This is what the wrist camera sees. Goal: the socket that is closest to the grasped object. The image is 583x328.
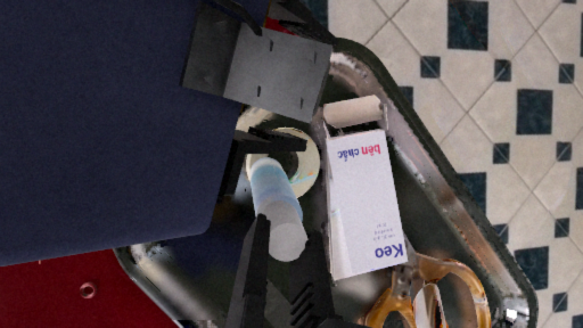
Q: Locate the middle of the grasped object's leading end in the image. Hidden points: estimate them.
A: x=266, y=173
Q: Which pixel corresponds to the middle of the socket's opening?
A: x=285, y=164
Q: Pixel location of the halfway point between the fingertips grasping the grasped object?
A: x=282, y=235
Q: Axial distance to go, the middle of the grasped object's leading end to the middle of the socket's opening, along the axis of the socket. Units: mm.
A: Can't tell exactly when looking along the axis: roughly 0 to 9 mm. A side view would help.
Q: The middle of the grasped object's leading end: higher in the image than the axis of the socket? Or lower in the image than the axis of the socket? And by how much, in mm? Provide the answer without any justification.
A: 5.4 mm lower
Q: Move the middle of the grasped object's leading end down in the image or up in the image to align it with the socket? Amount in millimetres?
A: 5.4 mm up
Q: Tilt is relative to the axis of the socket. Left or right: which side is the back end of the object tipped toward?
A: Left
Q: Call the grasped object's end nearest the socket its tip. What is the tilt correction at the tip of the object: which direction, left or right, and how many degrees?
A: Left, 5°
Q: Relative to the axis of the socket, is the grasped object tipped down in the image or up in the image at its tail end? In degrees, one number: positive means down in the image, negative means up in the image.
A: 13
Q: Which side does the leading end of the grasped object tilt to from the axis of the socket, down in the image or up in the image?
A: up
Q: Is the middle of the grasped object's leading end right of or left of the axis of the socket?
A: left
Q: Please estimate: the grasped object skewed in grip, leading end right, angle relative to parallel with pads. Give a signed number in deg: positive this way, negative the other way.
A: 0
